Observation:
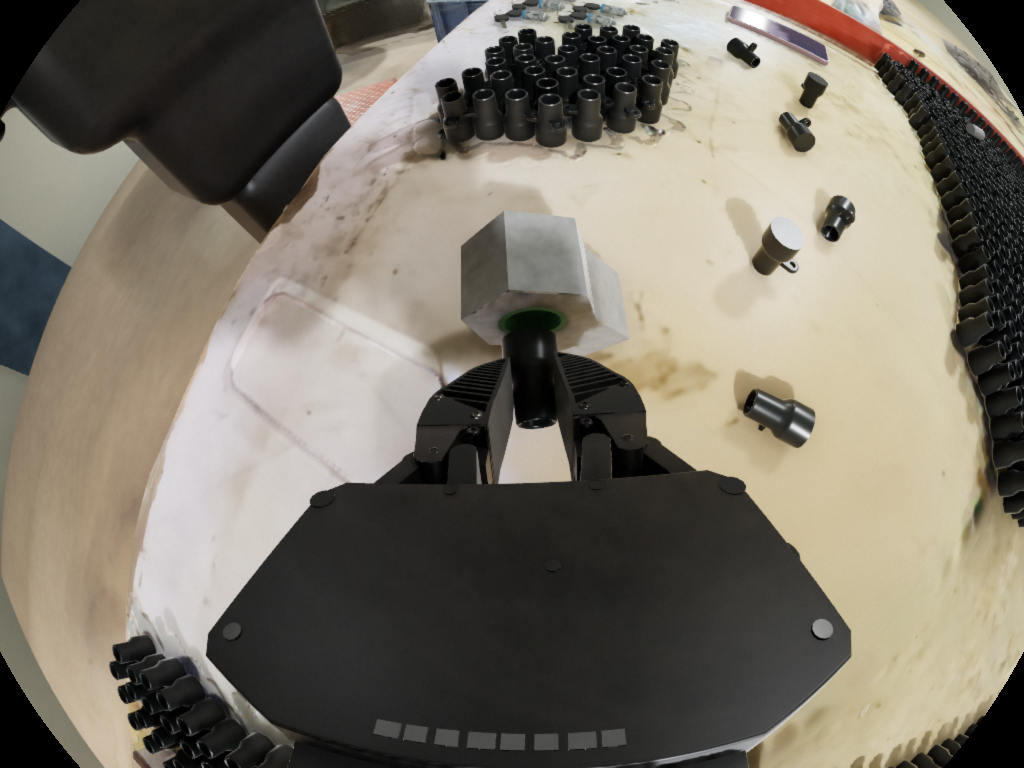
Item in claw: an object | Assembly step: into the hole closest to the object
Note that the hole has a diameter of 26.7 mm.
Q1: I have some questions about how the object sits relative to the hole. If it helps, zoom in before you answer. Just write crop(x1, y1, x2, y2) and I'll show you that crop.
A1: crop(450, 280, 640, 470)
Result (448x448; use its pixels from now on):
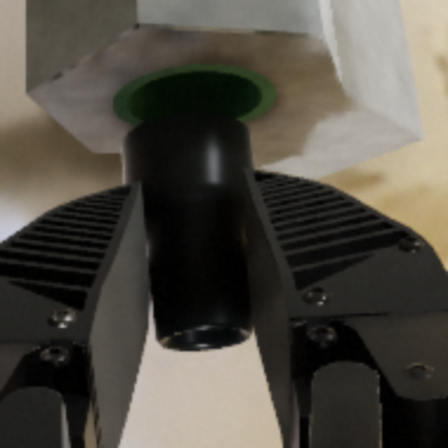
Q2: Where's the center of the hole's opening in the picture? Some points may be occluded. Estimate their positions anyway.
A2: (194, 101)
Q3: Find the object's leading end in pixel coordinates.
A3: (186, 142)
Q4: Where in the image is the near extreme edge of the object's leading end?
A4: (183, 112)
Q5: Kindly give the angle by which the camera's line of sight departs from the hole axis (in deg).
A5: 65°
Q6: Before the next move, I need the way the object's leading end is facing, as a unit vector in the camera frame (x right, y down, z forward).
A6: [-0.07, -0.94, 0.34]
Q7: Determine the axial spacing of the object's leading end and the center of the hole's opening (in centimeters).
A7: 0.63 cm
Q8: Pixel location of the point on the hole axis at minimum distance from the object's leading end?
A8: (197, 130)
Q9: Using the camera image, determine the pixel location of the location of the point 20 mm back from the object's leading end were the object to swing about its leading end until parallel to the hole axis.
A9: (193, 237)
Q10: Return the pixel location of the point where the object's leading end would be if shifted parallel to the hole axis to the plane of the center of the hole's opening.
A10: (184, 114)
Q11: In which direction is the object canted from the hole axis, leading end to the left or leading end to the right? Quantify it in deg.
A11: Left, 1°
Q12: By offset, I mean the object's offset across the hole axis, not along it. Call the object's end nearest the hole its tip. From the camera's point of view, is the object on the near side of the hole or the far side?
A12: The far side.
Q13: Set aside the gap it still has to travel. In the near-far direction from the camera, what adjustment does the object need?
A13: Move it nearer the camera.
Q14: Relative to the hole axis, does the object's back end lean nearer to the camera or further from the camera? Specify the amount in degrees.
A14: Nearer, 4°
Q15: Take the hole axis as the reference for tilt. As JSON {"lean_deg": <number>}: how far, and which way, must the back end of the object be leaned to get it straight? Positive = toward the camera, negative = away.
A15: {"lean_deg": -4}
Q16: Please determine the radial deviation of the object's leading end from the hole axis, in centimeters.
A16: 0.63 cm
